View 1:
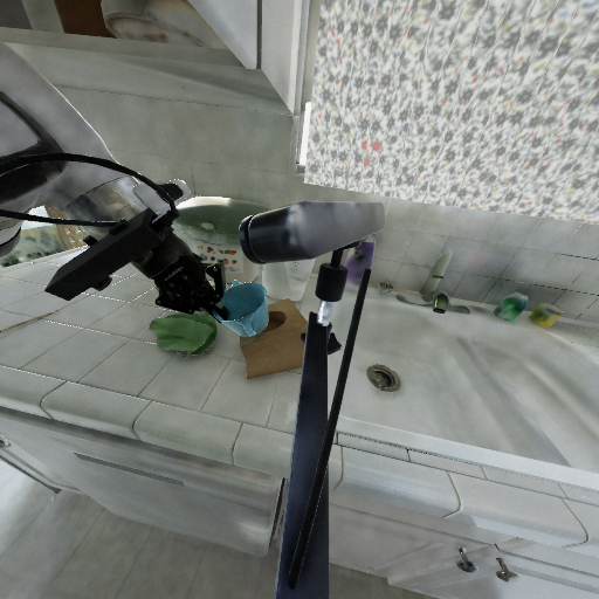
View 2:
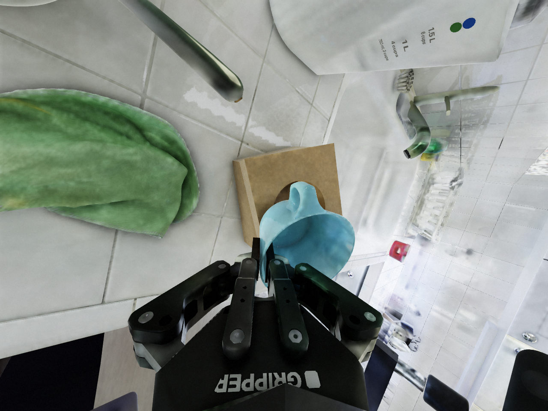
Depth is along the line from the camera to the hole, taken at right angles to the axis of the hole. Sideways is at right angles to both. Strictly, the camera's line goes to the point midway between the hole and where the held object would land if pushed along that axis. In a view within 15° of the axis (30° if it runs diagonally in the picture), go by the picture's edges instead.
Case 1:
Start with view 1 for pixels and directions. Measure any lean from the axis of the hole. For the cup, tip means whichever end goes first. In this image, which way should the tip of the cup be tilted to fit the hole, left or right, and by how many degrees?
Left, 6.3 degrees
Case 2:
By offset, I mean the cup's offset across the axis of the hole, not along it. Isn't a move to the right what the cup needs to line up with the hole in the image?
Yes
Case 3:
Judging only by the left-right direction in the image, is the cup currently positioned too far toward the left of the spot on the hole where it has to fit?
Yes
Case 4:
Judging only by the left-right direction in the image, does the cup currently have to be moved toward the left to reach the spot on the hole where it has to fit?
No
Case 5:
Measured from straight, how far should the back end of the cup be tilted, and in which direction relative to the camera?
17.3°, away from the camera
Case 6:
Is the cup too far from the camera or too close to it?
Too close to the camera, by 6.0 mm.
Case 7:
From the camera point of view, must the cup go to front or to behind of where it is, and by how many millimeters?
To behind, 6.0 mm
